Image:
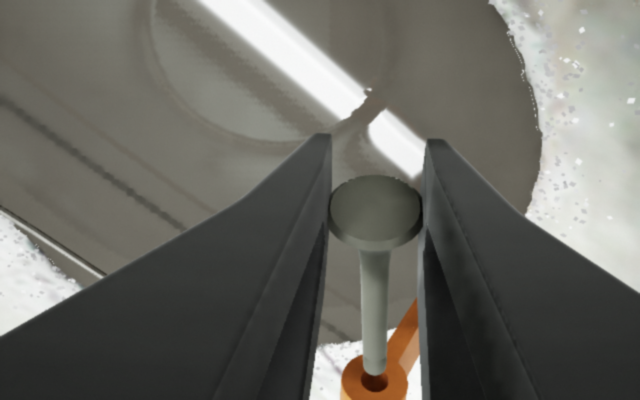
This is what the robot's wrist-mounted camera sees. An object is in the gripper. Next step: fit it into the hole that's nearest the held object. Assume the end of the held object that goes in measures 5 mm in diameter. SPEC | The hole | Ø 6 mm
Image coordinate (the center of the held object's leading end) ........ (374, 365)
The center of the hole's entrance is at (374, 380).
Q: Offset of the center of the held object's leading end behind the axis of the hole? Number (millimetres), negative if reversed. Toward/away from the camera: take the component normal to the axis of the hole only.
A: -0.5
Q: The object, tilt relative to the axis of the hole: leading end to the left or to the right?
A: Right
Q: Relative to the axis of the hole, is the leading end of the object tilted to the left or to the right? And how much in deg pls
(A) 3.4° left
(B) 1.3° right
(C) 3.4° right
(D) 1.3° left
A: C
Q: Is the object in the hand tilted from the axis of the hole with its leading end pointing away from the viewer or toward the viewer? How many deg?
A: Away, 7.4°
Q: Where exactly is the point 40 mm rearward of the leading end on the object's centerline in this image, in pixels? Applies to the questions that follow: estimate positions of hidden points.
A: (374, 245)
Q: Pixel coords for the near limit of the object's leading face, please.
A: (373, 375)
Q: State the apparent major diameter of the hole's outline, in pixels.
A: 28 px
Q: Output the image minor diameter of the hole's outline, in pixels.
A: 23 px
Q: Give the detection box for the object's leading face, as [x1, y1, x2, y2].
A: [363, 354, 386, 375]
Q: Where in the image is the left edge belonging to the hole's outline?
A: (360, 378)
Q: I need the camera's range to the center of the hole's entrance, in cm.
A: 15.2 cm
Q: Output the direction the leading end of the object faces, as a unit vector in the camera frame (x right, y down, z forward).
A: [0.06, 0.67, 0.74]
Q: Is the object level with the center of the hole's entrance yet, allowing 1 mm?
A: No
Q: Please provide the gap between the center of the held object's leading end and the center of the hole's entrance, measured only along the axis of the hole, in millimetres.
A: 6.0 mm
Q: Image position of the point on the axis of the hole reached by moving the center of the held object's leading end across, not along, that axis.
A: (376, 363)
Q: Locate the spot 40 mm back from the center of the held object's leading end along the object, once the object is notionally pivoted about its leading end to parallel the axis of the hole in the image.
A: (392, 225)
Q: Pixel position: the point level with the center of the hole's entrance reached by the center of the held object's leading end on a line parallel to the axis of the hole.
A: (372, 381)
